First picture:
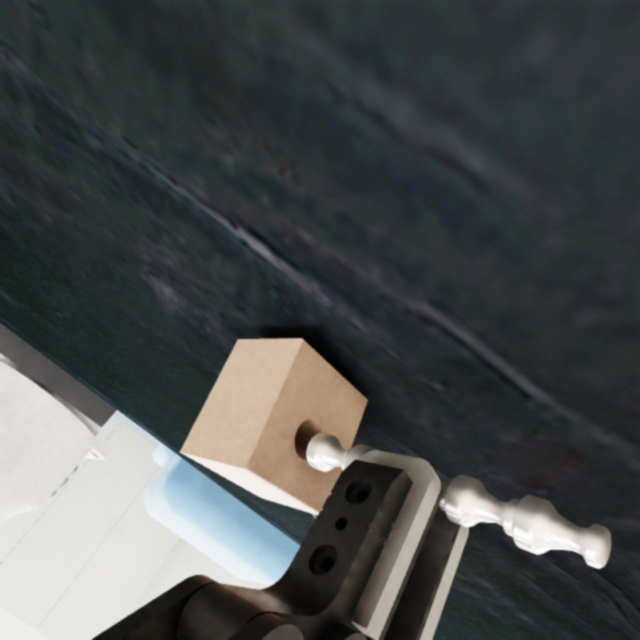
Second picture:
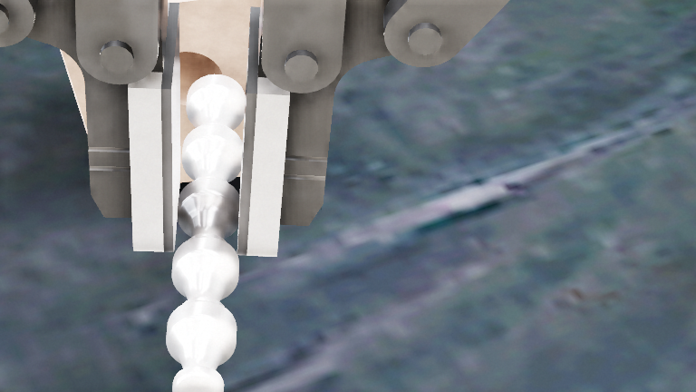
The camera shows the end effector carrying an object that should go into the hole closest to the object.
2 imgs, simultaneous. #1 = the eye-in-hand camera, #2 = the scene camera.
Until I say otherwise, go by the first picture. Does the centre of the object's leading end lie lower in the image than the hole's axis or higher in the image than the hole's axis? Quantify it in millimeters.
Lower, 2.7 mm

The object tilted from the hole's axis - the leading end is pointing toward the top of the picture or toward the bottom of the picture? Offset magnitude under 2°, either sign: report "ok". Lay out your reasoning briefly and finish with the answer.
Leading end at (319, 450)
50 mm back along its center line: (462, 499)
If it were straight, that would be at (472, 479)
The difference has a component of 21.4 px toward the bottom of the picture
At about 4.38 px/mm, that's 21.4 / 4.38 = 4.9 mm
Its rear end leans asin(4.9 / 50) = 6° that way, so its leading end points toward the top of the picture
Answer: Up

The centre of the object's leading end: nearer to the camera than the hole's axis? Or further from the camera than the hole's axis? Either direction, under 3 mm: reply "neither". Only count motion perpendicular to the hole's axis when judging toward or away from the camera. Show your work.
The first picture: leading end at (319, 450), hole at (308, 439)
The second picture: leading end at (216, 97), hole at (188, 78)
Let g be the gap along the axis, d the offset away from the first picture's camera, and s the offset downward in the first picture
s ≈ 2.7 mm
In the first picture it looks 3.7 mm out along the axis: 0.74 g + 0.67 d - 0.01 s = 3.7
In the second picture it looks 5.6 mm across the axis (right is positive): -0.83 d - 0.55 s = 5.6
Solving: g = 12.8 mm, d = -8.5 mm
Answer: Nearer

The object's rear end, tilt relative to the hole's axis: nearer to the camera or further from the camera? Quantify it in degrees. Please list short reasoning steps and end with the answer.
Leading end at (319, 450)
50 mm back along its center line: (462, 499)
If it were straight, that would be at (472, 479)
The difference has a component of 7.1 px nearer to the camera
At about 1.86 px/mm, that's 7.1 / 1.86 = 3.8 mm
Its rear end leans asin(3.8 / 50) = 4° that way, so its leading end points further from the camera
Answer: Nearer, 4°
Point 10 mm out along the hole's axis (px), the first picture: (331, 443)
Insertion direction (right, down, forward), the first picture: [-0.74, 0.03, 0.67]
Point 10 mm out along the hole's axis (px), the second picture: (184, 112)
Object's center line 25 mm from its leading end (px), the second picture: (211, 176)
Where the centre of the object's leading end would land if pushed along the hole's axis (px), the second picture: (220, 54)
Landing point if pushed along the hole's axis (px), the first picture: (289, 444)
